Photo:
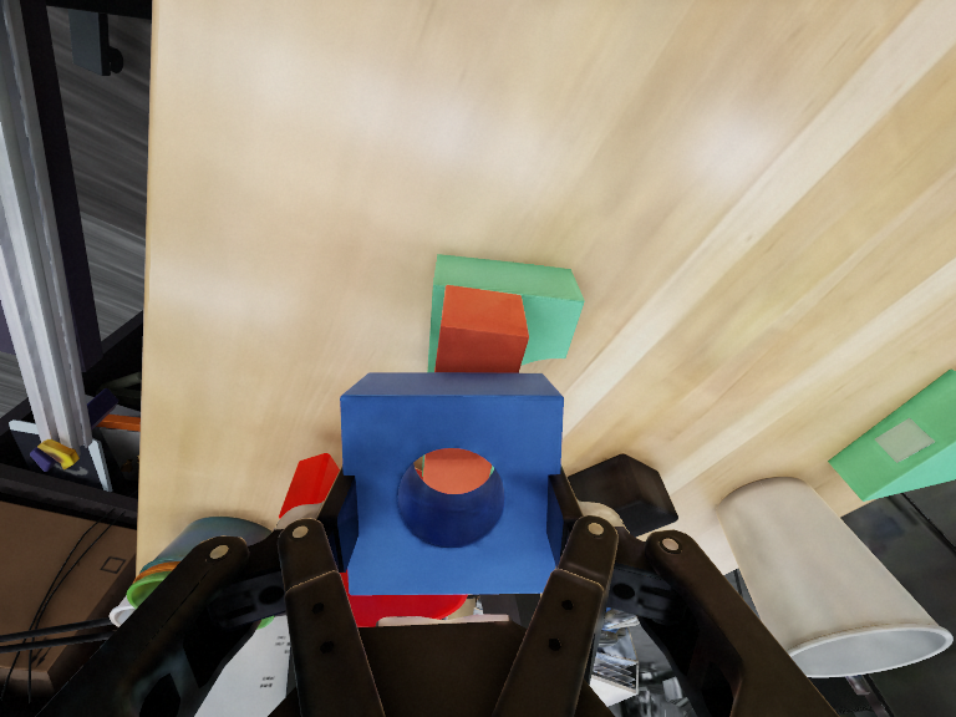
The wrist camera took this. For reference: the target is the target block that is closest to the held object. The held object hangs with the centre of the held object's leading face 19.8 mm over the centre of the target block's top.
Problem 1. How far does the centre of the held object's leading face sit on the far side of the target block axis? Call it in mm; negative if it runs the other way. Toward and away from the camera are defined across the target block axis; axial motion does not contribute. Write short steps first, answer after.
Leading end at (455, 455), target block at (461, 451)
Gap along the axis ≈ 19.8 mm
Pushed straight on, it lands at (457, 422)
Its miss has a component of 29.0 px to the near side
Scale that way ≈ 1.34 px/mm
Offset = 29.0 / 1.34 = 21.6 mm
=> -21.6

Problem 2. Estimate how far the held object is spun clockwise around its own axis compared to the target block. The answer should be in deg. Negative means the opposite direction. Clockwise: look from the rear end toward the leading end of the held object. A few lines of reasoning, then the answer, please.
Across its leading end, its midline runs from (370, 455) to (540, 455)
Matched to the target block, that would run from (370, 445) to (539, 465)
So it's rolled about 7° counterclockwise
=> -7

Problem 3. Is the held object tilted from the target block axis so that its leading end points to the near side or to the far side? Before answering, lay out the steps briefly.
If it were straight, the held object would be seen about 51° from end-on
It's seen about 24° from end-on
Its rear end leans 51 - 24 = 27° to the near side, so its leading end points to the far side
=> far side

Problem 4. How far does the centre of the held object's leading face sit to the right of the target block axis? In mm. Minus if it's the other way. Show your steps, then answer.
Leading end at (455, 455), target block at (461, 451)
Gap along the axis ≈ 19.8 mm
Pushed straight on, it lands at (457, 422)
Its miss has a component of 5.3 px left
Scale that way ≈ 2.0 px/mm
Offset = 5.3 / 2.0 = 2.6 mm
=> -2.6
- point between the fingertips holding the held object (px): (455, 461)
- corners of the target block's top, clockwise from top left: (437, 326), (530, 337), (476, 529), (417, 525)
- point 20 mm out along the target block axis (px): (460, 484)
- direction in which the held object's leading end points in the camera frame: [-0.03, -0.17, 0.98]
